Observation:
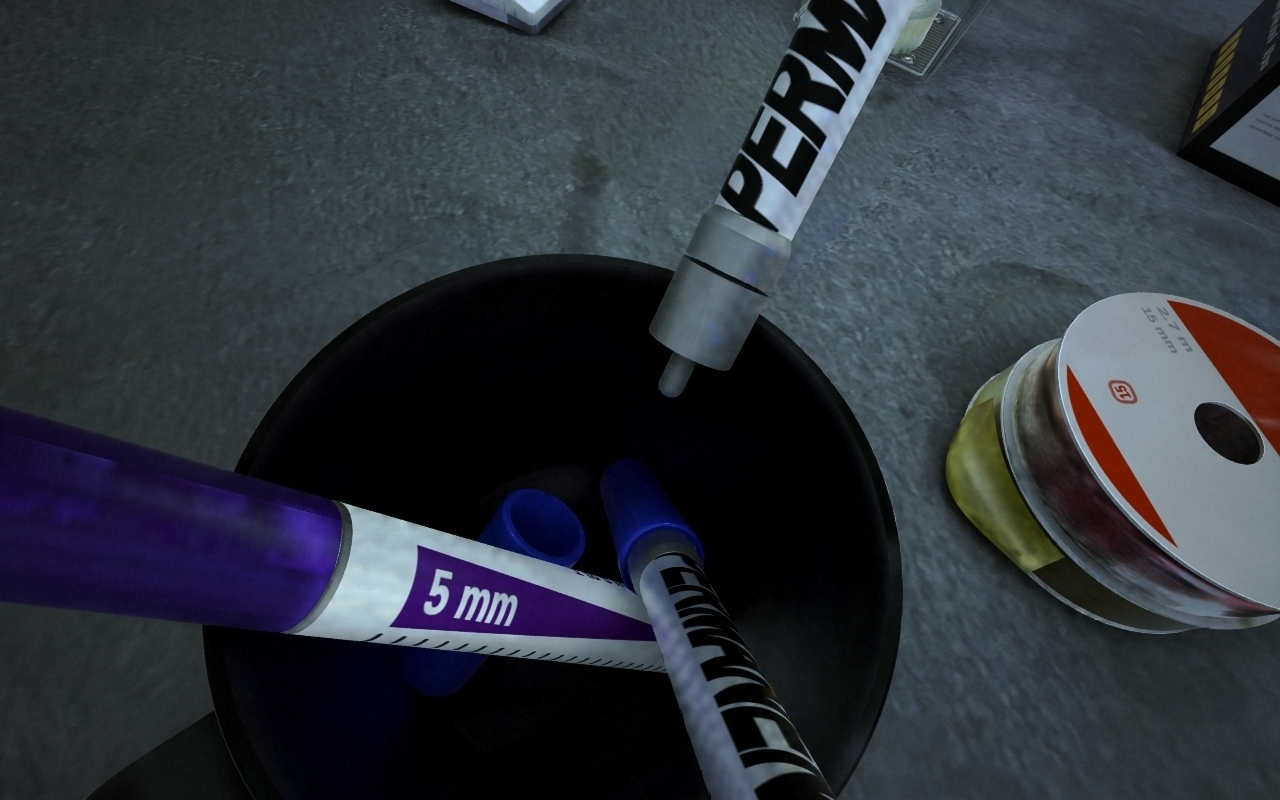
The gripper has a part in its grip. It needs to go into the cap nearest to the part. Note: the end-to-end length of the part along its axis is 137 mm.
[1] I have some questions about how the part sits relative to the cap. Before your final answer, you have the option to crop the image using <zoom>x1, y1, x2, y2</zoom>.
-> <zoom>420, 40, 1090, 710</zoom>
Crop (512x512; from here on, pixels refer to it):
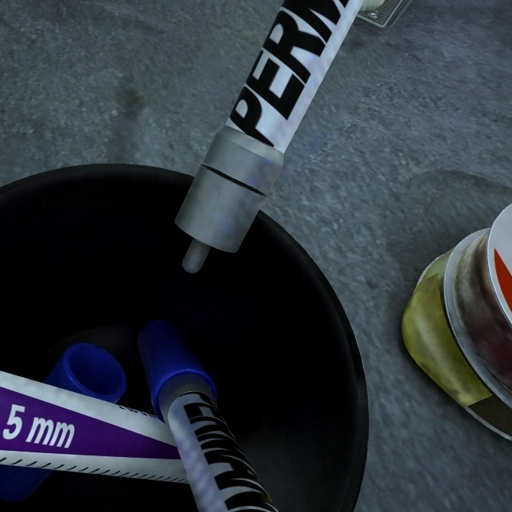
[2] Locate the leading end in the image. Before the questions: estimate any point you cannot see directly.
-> [187, 271]
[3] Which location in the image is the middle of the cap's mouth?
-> [96, 369]
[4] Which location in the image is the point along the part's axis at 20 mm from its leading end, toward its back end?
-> [236, 174]
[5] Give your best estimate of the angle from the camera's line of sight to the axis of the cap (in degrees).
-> 51.4
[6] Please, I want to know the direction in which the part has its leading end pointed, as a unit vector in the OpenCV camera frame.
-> [-0.41, 0.85, 0.31]
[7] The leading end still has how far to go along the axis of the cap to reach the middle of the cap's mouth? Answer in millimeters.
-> 35.5 mm
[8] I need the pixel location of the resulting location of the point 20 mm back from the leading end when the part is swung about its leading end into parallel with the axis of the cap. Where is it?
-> [256, 188]
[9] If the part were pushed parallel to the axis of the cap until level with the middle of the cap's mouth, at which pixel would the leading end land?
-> [93, 386]
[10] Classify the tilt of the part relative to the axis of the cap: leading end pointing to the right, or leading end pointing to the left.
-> right
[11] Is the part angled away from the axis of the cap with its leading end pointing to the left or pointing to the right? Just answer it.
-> right
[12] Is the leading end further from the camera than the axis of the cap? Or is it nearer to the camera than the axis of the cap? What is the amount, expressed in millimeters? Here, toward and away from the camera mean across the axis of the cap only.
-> 5.0 mm nearer
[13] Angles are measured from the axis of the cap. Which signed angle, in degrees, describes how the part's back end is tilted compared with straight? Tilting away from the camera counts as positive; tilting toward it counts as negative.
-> +4.6°
